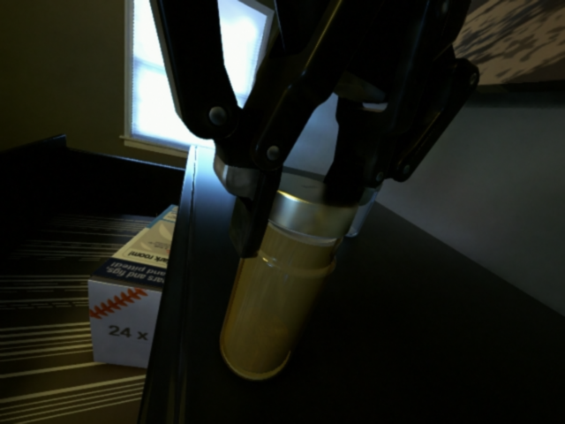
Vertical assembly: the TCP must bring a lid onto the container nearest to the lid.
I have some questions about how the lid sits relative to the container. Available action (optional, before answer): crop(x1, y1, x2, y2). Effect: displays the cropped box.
crop(200, 150, 380, 330)
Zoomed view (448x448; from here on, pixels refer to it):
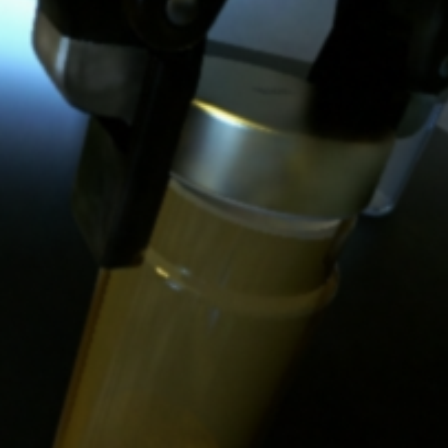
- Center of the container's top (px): (232, 226)
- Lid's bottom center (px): (251, 158)
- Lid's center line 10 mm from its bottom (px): (268, 108)
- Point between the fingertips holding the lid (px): (209, 241)
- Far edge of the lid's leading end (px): (263, 127)
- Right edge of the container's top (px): (340, 267)
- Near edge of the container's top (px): (209, 289)
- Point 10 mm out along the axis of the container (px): (249, 180)
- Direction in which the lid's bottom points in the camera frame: [-0.26, 0.90, 0.35]
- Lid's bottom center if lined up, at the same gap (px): (254, 167)
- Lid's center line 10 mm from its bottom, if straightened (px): (269, 109)

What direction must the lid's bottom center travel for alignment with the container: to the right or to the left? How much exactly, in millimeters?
Right, 1 mm

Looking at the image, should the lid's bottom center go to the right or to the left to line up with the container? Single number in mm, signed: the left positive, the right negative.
-1

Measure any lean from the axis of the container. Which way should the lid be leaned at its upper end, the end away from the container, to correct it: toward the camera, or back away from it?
Toward the camera

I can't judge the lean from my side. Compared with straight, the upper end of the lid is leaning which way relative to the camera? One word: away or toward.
away
